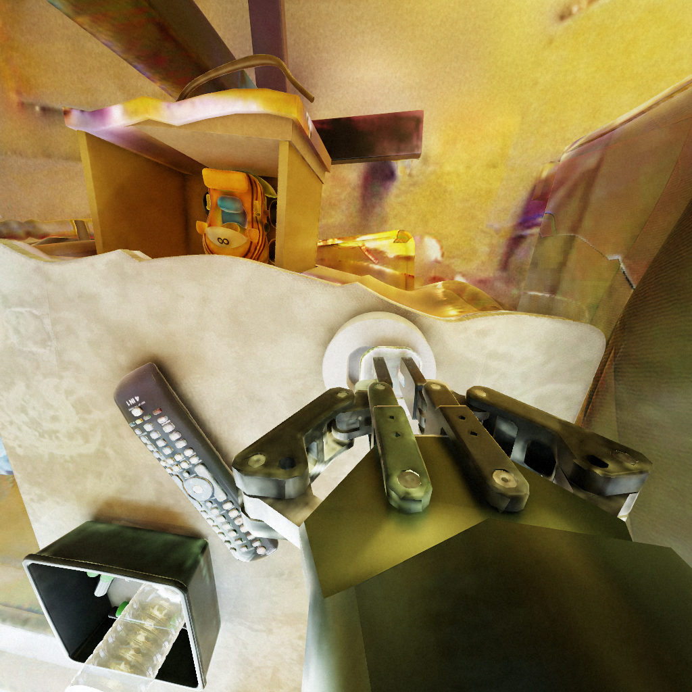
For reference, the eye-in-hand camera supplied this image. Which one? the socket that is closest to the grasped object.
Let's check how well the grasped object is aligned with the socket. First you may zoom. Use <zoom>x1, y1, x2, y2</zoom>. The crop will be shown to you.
<zoom>310, 290, 480, 460</zoom>
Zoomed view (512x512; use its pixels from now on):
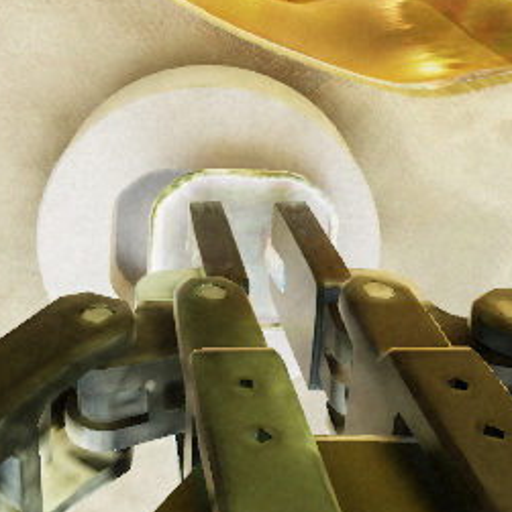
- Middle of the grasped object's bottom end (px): [239, 248]
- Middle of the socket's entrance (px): [203, 251]
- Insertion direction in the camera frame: [0.13, -0.30, 0.94]
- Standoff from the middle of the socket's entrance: 5 mm
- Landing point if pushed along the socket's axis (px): [238, 240]
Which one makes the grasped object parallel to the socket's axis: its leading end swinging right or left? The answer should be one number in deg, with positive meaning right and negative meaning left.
8
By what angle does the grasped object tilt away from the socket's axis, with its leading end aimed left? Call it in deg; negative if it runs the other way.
8
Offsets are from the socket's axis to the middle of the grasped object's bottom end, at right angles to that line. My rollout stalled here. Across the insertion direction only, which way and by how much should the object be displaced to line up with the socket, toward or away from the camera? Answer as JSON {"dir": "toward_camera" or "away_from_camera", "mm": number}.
{"dir": "away_from_camera", "mm": 3}
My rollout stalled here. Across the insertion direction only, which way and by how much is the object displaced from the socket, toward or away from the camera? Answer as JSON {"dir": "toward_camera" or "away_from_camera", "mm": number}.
{"dir": "toward_camera", "mm": 3}
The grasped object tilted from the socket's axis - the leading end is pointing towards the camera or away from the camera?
Away
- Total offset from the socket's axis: 8 mm
